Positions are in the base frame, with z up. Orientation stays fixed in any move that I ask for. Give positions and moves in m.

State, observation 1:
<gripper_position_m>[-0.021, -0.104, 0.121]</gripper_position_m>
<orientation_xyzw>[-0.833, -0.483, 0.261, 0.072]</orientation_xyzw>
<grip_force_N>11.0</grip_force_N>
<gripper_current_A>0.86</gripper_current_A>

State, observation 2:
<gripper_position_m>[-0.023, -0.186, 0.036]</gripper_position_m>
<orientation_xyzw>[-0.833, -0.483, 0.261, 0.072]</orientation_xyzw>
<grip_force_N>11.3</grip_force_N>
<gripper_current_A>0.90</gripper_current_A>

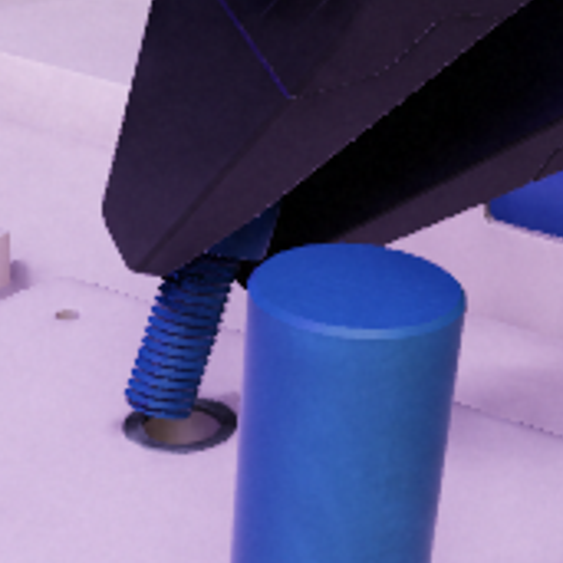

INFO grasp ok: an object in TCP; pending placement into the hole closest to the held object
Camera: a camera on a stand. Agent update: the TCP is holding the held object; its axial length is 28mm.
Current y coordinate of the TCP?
-0.186
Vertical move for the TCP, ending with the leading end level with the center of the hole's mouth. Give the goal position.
[-0.023, -0.186, 0.033]
